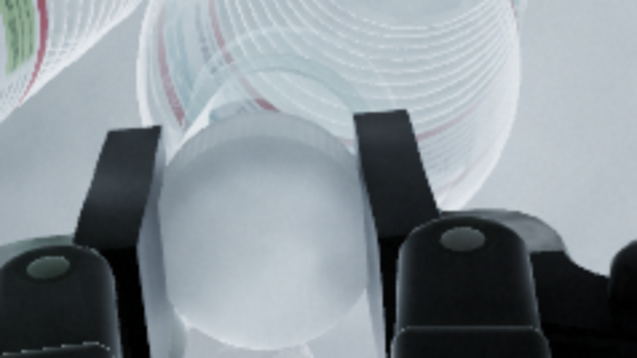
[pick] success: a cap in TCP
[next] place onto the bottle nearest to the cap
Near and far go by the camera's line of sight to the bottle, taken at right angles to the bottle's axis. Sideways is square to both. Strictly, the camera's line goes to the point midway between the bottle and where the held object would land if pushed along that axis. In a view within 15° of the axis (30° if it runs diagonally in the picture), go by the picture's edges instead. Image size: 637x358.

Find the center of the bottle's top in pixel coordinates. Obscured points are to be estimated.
(278, 153)

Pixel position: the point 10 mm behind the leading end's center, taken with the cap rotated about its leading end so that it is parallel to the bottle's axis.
(246, 250)

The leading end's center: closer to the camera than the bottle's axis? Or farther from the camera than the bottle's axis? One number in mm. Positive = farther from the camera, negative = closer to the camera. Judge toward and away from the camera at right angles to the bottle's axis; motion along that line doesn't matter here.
1

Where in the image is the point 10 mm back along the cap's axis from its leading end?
(263, 243)

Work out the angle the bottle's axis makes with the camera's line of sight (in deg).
25 degrees

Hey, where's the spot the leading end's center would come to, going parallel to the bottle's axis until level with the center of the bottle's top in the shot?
(287, 167)

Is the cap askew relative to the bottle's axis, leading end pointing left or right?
left

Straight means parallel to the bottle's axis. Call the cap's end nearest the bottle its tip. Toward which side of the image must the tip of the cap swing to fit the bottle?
Right

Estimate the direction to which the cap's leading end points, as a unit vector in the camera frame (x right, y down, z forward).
[0.03, -0.19, 0.98]

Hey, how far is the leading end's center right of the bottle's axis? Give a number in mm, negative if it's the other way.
2

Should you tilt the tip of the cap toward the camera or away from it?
toward

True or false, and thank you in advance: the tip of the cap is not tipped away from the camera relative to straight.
False

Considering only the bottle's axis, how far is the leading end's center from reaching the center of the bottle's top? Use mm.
16 mm
